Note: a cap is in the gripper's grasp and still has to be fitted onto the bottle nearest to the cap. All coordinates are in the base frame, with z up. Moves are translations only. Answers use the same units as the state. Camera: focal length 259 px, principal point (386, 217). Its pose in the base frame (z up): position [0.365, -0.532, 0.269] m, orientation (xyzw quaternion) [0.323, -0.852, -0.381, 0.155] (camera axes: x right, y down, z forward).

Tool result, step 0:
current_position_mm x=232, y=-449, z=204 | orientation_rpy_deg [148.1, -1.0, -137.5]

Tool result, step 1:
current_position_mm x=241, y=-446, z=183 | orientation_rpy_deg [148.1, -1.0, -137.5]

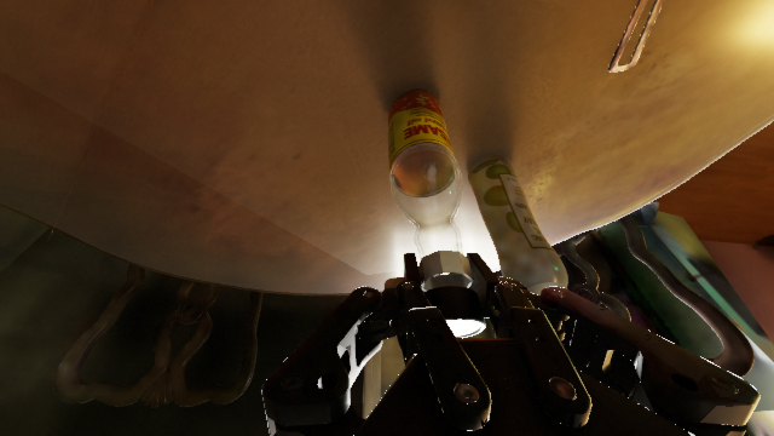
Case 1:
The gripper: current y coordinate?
-446
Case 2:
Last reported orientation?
[148.1, -1.0, -137.5]
